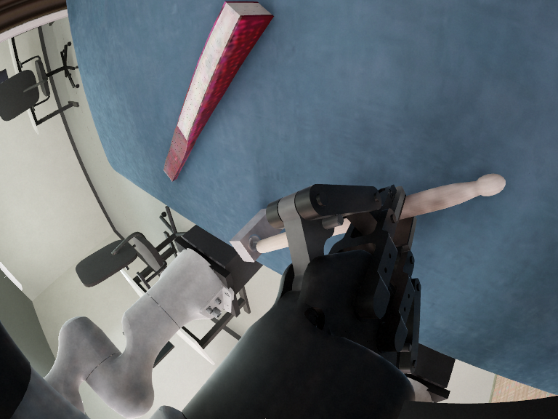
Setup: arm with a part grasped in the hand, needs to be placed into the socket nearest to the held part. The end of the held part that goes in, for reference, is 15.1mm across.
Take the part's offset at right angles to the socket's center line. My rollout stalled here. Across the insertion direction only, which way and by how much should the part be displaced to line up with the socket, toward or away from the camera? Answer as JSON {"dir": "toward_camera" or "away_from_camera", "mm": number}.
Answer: {"dir": "toward_camera", "mm": 4.0}
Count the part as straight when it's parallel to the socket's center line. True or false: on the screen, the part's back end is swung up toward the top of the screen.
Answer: True
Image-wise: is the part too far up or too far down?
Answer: Too far down
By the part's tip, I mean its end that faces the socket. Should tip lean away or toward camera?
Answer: toward
